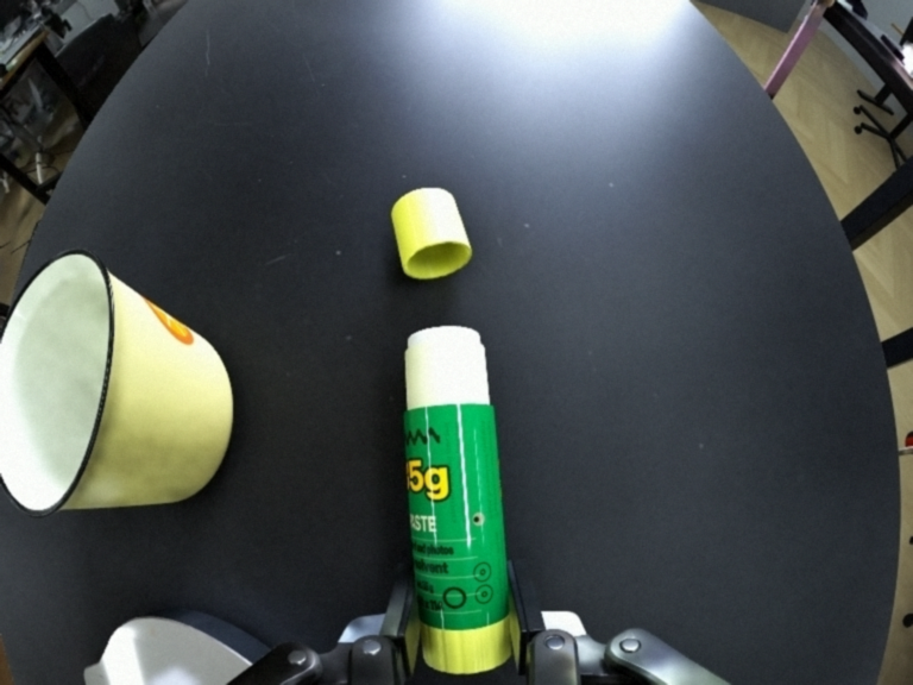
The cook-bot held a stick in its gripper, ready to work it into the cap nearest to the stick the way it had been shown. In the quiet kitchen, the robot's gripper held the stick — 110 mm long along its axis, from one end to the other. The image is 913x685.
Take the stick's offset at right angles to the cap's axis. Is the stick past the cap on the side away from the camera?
No
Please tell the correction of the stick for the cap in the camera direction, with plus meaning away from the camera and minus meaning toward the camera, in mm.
+19 mm
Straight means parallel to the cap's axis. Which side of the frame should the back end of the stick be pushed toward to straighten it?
Right
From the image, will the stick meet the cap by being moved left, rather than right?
No
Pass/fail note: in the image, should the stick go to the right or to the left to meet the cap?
To the right
